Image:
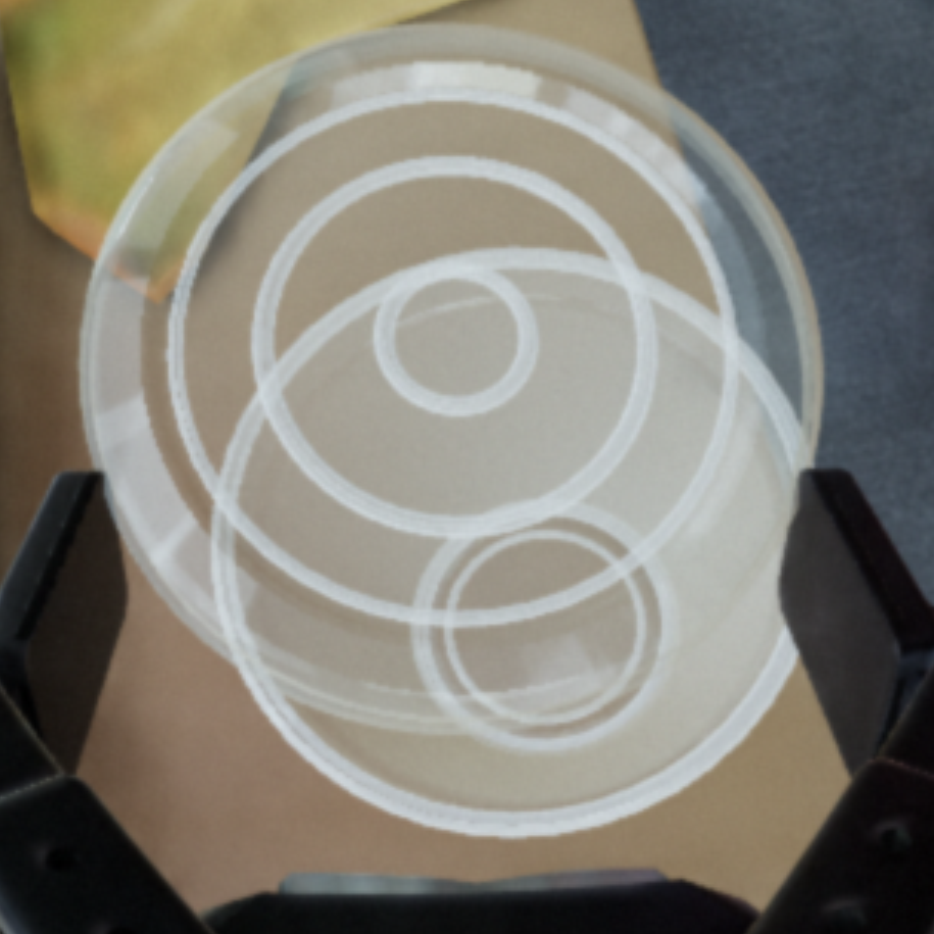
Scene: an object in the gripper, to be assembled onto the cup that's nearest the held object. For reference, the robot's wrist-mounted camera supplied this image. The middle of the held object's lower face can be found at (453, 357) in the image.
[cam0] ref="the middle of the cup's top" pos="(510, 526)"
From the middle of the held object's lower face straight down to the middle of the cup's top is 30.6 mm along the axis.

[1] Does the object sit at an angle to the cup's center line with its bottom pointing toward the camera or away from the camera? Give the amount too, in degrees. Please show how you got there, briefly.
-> Bottom at (453, 357)
10 mm back along its center line: (457, 331)
If it were straight, that would be at (443, 329)
The difference has a component of 5.3 px toward the camera
At about 7.55 px/mm, that's 5.3 / 7.55 = 0.7 mm
Its rear end leans asin(0.7 / 10) = 4° that way, so its bottom points away from the camera
Answer: 4° away
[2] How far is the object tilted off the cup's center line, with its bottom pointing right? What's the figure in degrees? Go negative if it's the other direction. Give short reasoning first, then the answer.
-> Bottom at (453, 357)
10 mm back along its center line: (457, 331)
If it were straight, that would be at (443, 329)
The difference has a component of 12.4 px right
At about 8.17 px/mm, that's 12.4 / 8.17 = 1.5 mm
Its rear end leans asin(1.5 / 10) = 9° that way, so its bottom points left
Answer: -9
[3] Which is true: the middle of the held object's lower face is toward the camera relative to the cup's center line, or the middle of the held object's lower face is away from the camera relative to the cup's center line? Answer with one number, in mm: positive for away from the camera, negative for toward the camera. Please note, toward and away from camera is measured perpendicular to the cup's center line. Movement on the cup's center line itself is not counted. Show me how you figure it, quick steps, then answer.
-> Bottom at (453, 357), cup at (510, 526)
Gap along the axis ≈ 30.6 mm
Pushed straight on, it lands at (477, 424)
Its miss has a component of 107.7 px away from the camera
Scale that way ≈ 6.35 px/mm
Offset = 107.7 / 6.35 = 17.0 mm
Answer: 17.0
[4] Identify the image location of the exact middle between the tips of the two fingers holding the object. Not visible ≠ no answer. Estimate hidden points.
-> (453, 489)
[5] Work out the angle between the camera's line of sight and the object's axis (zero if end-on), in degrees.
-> 19
